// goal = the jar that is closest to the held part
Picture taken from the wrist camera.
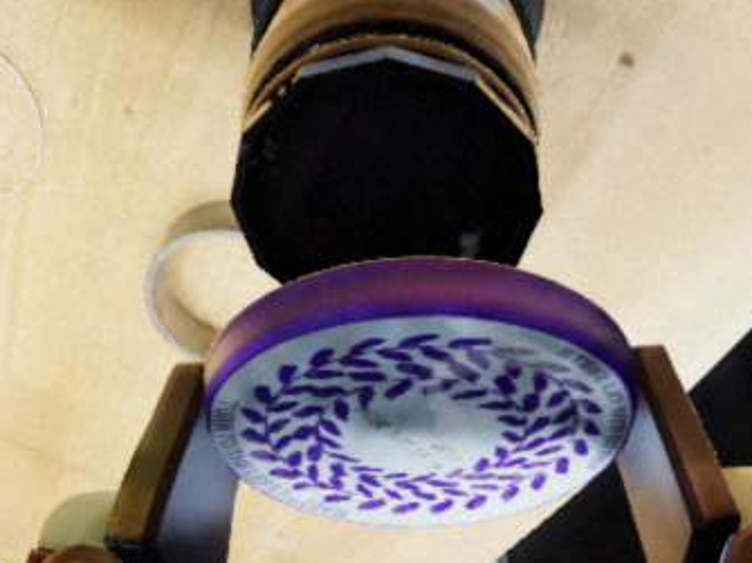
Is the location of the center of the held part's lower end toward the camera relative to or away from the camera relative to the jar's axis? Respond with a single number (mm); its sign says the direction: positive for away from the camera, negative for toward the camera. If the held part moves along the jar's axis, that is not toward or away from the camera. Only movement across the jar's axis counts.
9.8

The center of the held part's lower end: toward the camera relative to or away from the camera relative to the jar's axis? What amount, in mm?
9.8 mm away

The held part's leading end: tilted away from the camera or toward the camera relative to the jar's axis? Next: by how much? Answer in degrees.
9° toward

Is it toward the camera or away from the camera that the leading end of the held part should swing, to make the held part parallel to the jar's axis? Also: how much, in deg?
9° away

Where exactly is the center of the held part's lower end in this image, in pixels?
(420, 403)

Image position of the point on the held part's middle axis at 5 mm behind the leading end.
(421, 431)

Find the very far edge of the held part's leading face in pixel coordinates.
(414, 492)

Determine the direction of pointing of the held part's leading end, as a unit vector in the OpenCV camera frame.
[-0.04, -0.68, 0.73]

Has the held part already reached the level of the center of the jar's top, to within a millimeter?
No

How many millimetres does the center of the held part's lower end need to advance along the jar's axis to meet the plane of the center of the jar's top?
39.6 mm

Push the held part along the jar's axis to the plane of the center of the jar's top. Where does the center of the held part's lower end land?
(419, 250)
